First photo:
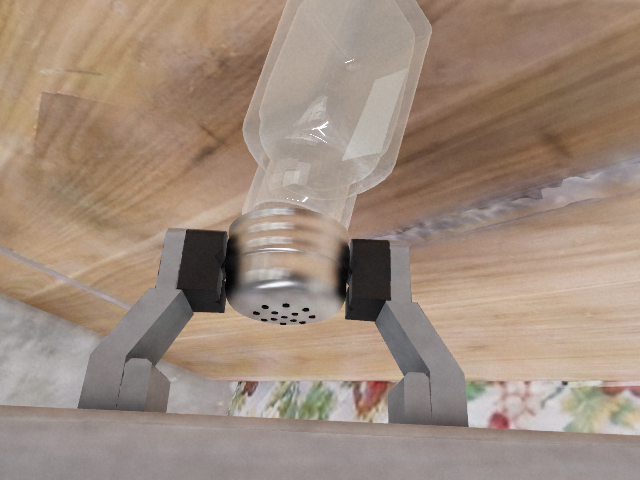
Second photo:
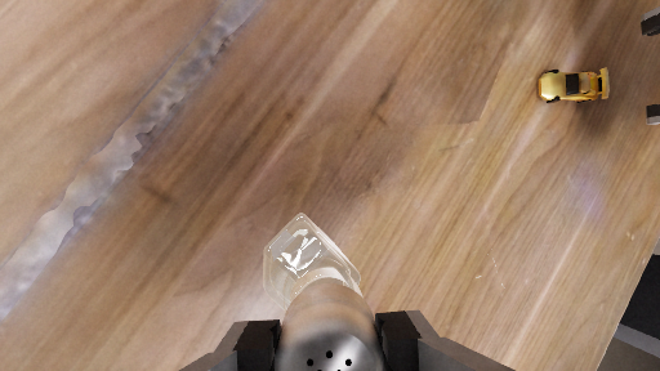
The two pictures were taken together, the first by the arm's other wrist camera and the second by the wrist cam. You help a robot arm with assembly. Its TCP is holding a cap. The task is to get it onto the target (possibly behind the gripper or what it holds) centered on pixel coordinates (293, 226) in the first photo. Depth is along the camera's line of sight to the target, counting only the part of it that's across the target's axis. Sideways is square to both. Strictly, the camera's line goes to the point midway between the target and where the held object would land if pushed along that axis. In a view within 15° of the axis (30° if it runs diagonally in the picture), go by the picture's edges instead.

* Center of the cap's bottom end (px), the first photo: (289, 237)
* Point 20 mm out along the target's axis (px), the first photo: (273, 290)
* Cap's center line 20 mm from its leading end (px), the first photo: (284, 307)
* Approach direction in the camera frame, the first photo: [0.24, -0.86, 0.45]
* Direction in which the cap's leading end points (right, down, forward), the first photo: [0.03, -0.89, 0.45]
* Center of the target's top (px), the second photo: (326, 311)
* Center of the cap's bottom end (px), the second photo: (328, 329)
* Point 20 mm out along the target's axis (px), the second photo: (340, 346)
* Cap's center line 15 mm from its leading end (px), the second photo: (329, 361)
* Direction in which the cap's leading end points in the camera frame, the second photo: [-0.01, -0.01, 1.00]
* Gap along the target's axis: 5 mm
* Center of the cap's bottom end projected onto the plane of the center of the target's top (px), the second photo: (325, 320)
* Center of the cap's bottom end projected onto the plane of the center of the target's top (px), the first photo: (294, 221)

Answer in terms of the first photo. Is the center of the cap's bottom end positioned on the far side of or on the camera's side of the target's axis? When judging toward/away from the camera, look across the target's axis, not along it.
Camera's side

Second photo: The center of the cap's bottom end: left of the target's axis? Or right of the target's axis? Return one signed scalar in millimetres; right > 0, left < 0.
-1

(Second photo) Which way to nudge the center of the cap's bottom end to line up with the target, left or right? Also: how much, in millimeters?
Right, 1 mm
